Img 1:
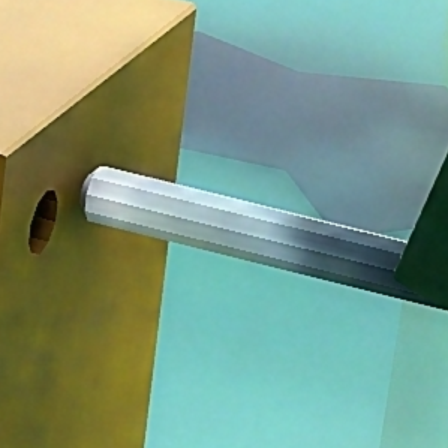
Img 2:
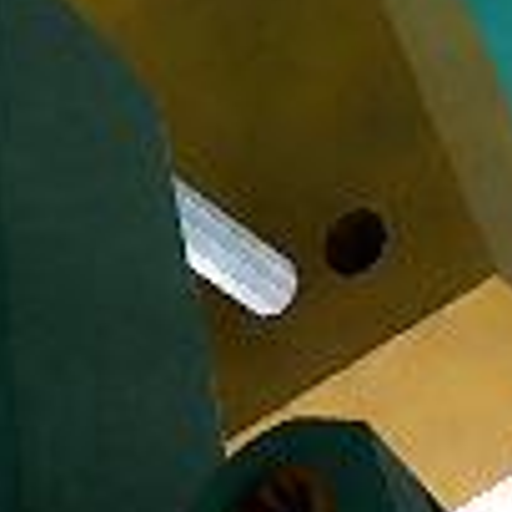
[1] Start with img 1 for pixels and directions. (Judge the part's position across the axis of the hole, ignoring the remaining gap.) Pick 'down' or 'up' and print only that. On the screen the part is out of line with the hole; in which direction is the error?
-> up
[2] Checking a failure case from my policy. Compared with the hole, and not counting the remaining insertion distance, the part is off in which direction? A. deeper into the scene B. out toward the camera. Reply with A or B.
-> A
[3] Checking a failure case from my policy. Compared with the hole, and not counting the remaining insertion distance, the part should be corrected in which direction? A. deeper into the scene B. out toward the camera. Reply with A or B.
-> B
